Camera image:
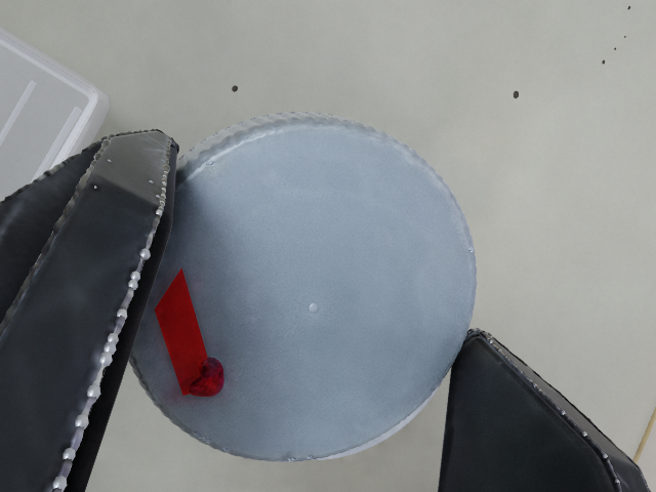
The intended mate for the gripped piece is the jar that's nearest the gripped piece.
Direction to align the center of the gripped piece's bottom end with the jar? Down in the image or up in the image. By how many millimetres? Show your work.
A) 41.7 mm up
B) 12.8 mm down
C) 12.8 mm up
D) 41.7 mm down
Leading end at (298, 284), jar at (338, 345)
Gap along the axis ≈ 4.4 mm
Pushed straight on, it lands at (292, 275)
Its miss has a component of 74.4 px up in the image
Scale that way ≈ 5.83 px/mm
Offset = 74.4 / 5.83 = 12.8 mm
Answer: B

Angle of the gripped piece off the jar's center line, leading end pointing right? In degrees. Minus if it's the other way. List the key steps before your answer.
Leading end at (298, 284)
10 mm back along its center line: (314, 309)
If it were straight, that would be at (315, 308)
The difference has a component of 0.3 px left
At about 7.27 px/mm, that's 0.3 / 7.27 = 0.0 mm
Its rear end leans asin(0.0 / 10) = 0° that way
Answer: 0

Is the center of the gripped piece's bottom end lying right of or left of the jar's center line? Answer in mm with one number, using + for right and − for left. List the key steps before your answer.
Leading end at (298, 284), jar at (338, 345)
Gap along the axis ≈ 4.4 mm
Pushed straight on, it lands at (292, 275)
Its miss has a component of 46.0 px left
Scale that way ≈ 6.07 px/mm
Offset = 46.0 / 6.07 = 7.6 mm
Answer: -7.6
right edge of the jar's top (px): (460, 331)
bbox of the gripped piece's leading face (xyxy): [119, 112, 454, 435]
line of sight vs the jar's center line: 29°
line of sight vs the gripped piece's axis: 23°
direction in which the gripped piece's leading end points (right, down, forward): [-0.26, -0.27, 0.93]
